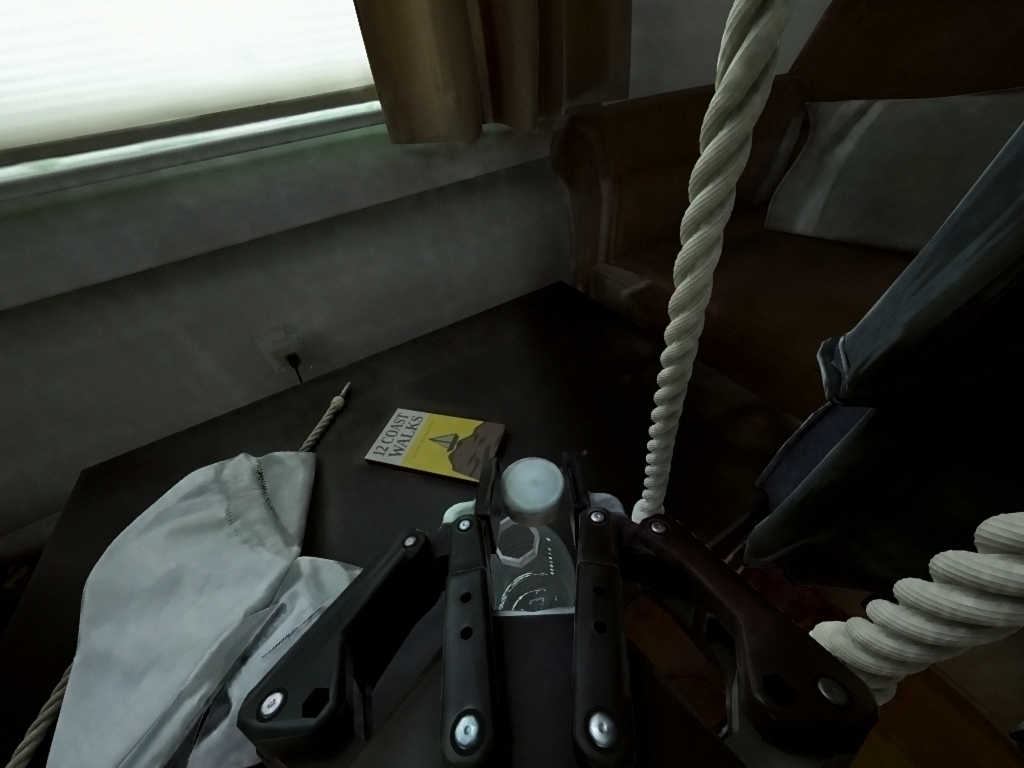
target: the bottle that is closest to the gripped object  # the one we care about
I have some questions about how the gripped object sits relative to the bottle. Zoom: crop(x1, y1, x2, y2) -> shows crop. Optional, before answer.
crop(480, 440, 630, 590)
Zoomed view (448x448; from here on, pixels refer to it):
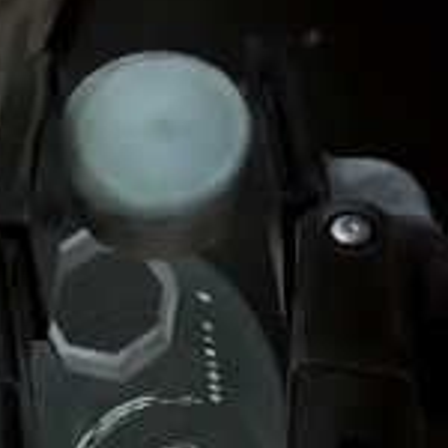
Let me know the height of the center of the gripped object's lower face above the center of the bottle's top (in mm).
28.2 mm
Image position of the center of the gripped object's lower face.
(159, 171)
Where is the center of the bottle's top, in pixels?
(104, 289)
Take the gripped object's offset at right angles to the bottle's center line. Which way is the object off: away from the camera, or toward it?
away
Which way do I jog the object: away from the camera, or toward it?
toward
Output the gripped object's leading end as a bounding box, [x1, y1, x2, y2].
[66, 92, 255, 262]
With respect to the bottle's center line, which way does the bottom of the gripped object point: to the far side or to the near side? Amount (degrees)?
Near side, 4.3°
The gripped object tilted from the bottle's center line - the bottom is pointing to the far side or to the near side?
Near side
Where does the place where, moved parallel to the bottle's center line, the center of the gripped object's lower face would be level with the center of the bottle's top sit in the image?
(171, 250)
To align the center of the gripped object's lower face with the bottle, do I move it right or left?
Left
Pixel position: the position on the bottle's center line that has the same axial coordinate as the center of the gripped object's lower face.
(84, 213)
